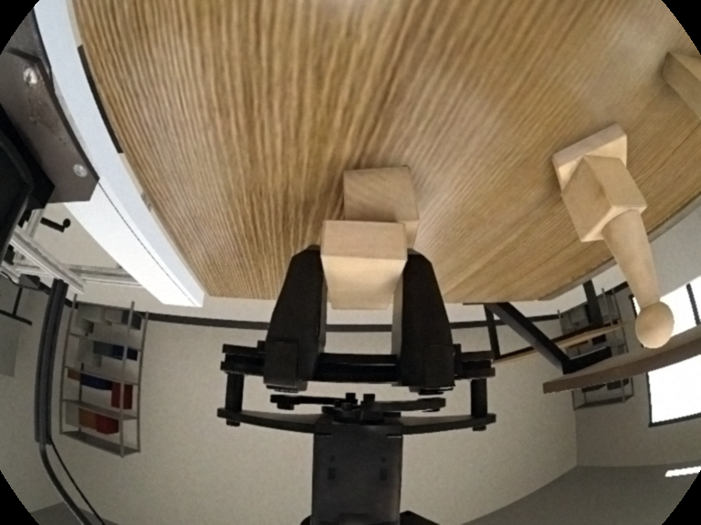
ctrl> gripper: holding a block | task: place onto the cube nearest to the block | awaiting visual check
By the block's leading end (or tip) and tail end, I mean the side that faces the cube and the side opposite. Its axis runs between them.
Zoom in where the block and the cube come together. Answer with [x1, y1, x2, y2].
[250, 160, 440, 350]
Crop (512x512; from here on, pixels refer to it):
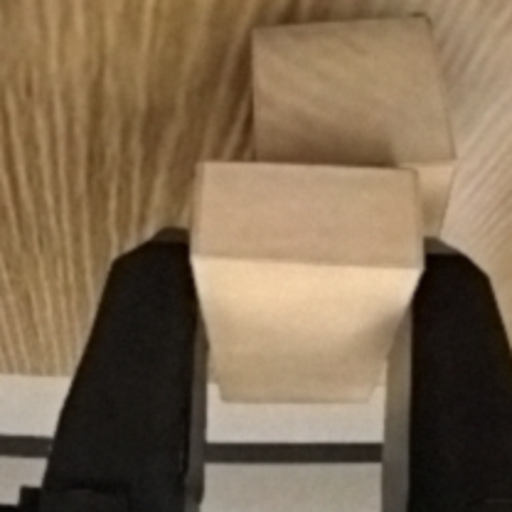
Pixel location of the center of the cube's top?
(356, 221)
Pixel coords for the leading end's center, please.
(300, 267)
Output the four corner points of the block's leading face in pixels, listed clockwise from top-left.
(196, 158), (421, 164), (366, 336), (222, 333)
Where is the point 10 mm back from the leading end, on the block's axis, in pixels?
(299, 324)
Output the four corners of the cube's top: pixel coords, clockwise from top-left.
(254, 175), (461, 161), (436, 258), (271, 270)
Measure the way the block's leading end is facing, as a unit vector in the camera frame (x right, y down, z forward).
[0.03, -0.90, 0.43]
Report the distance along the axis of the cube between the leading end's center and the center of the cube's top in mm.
4.8 mm
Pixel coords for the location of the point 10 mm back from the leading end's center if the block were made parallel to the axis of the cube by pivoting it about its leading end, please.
(304, 324)
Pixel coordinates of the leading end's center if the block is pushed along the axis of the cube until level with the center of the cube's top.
(298, 241)
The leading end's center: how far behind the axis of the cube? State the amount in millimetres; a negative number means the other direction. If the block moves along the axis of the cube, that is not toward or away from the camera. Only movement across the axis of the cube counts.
4.8
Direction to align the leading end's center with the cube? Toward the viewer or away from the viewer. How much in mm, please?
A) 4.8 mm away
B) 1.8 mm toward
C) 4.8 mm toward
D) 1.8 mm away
C
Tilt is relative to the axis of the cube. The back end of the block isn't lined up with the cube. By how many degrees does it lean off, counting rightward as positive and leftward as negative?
-4°
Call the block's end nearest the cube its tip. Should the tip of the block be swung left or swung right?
It should be swung left.
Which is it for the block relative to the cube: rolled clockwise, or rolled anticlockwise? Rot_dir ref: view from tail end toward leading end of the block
Clockwise
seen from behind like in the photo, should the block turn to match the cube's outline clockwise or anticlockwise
anticlockwise
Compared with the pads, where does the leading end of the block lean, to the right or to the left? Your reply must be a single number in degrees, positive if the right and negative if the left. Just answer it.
0
